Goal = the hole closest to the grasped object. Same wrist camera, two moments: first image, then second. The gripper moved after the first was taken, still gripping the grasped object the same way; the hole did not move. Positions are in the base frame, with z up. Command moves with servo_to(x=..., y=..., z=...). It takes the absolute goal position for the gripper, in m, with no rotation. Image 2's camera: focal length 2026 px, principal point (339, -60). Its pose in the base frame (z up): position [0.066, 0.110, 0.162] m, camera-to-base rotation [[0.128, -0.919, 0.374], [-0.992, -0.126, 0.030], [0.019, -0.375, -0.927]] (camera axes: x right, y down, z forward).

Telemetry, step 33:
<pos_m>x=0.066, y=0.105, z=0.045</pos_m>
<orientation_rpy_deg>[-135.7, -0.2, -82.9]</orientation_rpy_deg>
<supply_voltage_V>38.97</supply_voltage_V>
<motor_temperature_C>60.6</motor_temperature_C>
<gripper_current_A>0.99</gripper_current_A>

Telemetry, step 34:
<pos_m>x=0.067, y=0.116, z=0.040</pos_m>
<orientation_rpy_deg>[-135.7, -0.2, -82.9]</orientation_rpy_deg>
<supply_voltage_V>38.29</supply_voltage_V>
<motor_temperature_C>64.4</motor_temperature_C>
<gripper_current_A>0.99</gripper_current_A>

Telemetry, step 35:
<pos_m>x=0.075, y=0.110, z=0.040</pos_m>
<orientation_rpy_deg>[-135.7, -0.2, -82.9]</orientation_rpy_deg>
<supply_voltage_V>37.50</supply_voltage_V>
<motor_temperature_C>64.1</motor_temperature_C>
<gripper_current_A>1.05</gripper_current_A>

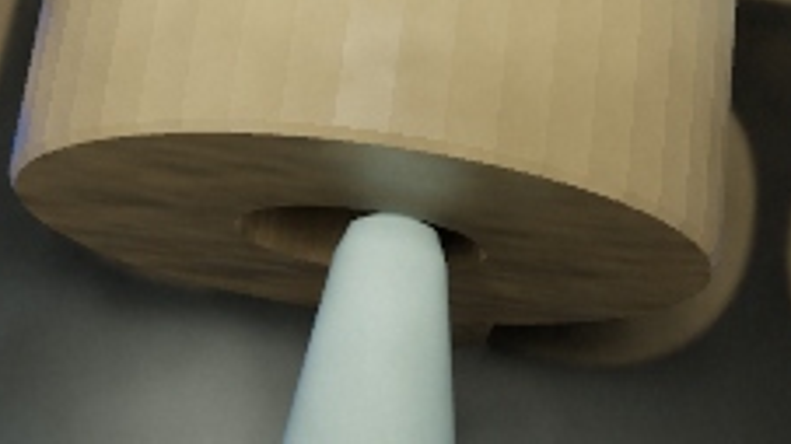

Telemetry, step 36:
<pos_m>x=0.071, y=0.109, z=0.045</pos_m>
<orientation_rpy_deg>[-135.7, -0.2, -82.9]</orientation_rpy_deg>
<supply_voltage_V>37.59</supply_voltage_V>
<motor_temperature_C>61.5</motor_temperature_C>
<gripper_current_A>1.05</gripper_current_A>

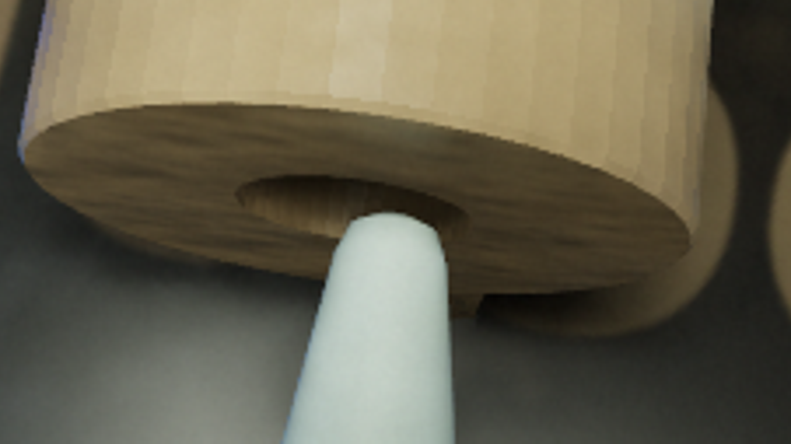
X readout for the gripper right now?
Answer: 0.071 m

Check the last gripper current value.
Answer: 1.05 A

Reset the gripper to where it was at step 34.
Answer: servo_to(x=0.067, y=0.116, z=0.040)
